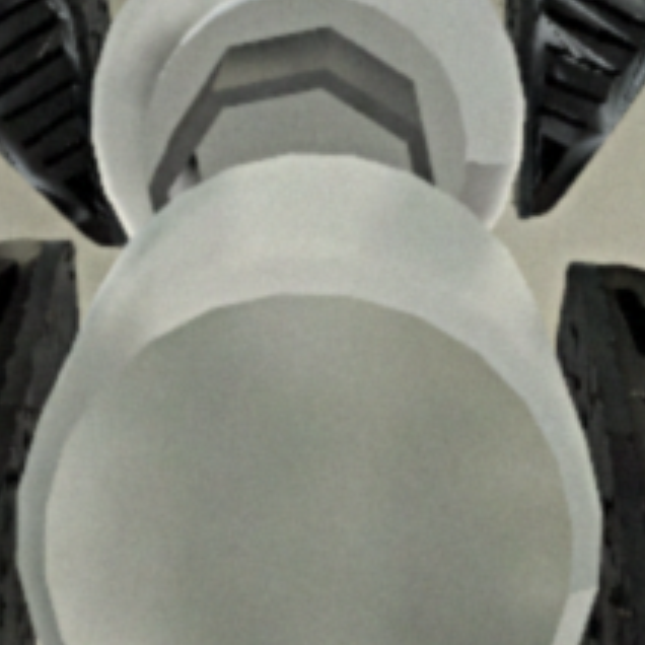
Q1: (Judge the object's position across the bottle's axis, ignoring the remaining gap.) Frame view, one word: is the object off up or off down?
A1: down
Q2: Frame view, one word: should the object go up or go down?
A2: up
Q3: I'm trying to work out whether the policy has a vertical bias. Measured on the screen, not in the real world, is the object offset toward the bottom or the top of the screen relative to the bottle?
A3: Bottom
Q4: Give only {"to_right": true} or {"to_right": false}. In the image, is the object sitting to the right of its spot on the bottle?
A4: {"to_right": true}
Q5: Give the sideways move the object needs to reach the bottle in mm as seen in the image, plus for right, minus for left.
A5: -2 mm
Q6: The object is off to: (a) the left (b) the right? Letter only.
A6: b
